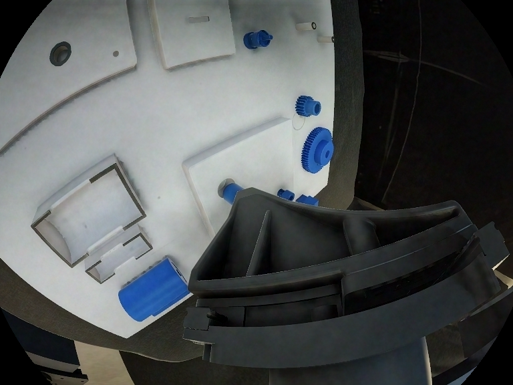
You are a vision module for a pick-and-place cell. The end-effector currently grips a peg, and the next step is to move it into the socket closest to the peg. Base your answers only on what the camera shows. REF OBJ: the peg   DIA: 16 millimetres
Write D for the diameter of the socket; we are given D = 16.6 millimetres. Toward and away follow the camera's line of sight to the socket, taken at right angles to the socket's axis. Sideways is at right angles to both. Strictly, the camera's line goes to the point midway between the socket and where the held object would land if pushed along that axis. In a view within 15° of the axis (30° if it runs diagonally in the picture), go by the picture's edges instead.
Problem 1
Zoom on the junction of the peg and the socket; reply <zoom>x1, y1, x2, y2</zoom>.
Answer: <zoom>170, 150, 270, 250</zoom>
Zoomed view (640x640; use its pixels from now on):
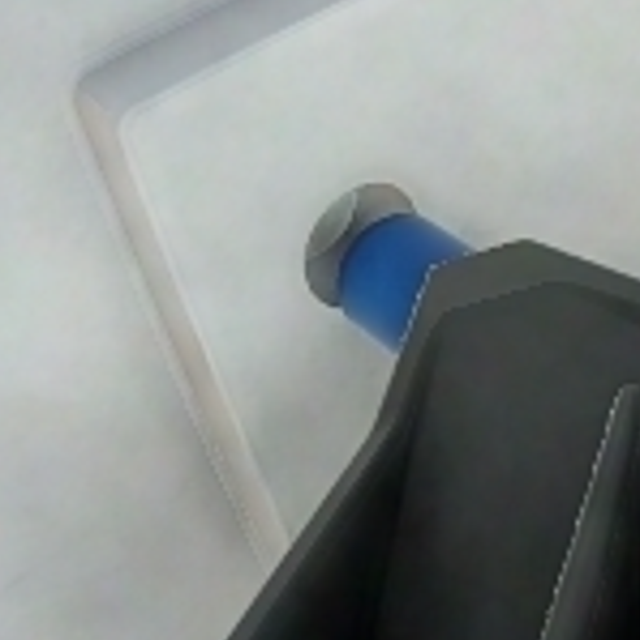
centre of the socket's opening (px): (363,247)
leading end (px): (393,274)
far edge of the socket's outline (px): (402,275)
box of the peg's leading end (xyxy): [335, 212, 449, 334]
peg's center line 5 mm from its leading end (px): (413,287)
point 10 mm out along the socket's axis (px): (411,281)
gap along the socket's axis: 3.7 mm
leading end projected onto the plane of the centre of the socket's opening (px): (376,261)
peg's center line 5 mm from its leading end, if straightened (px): (418,291)

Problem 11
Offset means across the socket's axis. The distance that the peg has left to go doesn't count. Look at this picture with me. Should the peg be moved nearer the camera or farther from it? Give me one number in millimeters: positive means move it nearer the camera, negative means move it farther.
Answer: +3.3 mm

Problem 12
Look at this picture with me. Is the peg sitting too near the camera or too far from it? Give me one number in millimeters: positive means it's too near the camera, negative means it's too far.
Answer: -3.3 mm

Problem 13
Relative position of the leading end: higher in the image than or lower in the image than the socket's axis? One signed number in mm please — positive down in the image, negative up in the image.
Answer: 0.5

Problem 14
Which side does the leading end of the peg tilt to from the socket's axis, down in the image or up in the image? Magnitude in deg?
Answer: down, 1°

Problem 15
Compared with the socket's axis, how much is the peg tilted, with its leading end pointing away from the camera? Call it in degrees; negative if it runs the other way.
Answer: 11

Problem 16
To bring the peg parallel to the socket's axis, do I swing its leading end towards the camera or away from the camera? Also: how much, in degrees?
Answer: towards, 11°
